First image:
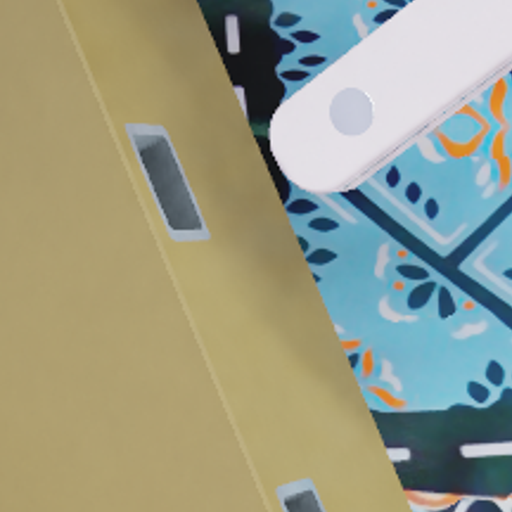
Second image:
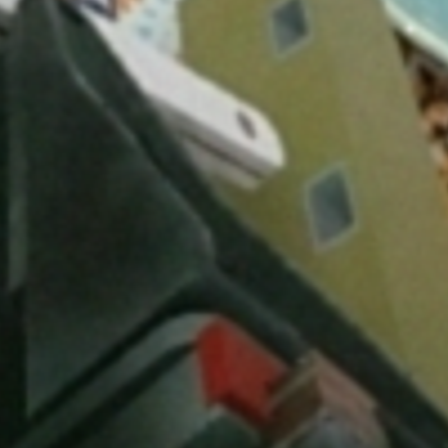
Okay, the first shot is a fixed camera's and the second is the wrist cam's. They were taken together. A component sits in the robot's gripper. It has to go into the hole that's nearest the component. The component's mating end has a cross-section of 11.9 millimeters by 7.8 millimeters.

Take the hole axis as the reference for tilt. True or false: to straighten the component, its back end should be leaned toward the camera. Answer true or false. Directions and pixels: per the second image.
false
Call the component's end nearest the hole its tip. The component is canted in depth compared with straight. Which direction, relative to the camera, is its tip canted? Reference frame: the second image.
Away from the camera
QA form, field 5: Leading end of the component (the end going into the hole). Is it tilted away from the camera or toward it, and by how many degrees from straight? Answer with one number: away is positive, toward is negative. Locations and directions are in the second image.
8°
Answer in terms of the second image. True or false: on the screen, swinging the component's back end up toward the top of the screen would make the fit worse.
False
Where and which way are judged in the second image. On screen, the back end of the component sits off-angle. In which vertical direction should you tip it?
Up
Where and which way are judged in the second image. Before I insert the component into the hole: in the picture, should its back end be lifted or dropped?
Lifted
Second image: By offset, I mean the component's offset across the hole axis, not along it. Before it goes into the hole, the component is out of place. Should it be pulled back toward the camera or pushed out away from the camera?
Pulled back
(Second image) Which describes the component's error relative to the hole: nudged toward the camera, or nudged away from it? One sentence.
It's nudged away from the camera.
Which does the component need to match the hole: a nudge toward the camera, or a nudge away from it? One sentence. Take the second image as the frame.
It needs a nudge toward the camera.
